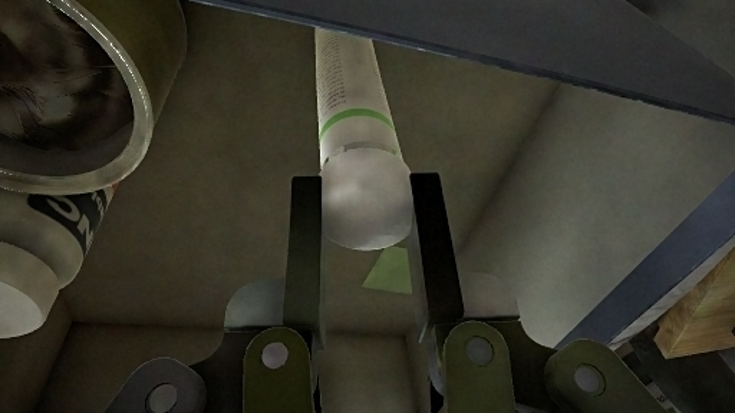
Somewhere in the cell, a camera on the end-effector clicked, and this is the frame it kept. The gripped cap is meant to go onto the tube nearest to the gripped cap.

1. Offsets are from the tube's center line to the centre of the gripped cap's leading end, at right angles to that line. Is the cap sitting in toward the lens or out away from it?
in

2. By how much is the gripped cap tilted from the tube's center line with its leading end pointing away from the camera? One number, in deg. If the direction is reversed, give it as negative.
0

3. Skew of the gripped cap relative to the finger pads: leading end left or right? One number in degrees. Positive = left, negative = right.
+1

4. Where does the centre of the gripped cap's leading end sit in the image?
(364, 183)

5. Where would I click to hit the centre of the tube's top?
(363, 173)

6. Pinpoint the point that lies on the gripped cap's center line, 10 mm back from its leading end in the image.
(367, 210)

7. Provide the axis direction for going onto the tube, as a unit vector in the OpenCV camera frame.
[-0.10, -0.71, 0.70]

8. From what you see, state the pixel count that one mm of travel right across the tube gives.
3.5

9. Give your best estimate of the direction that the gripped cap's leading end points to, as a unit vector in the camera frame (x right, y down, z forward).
[-0.07, -0.71, 0.70]

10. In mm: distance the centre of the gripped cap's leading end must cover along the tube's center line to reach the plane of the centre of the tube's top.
9.2 mm

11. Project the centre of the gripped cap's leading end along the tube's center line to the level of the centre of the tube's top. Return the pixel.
(361, 161)
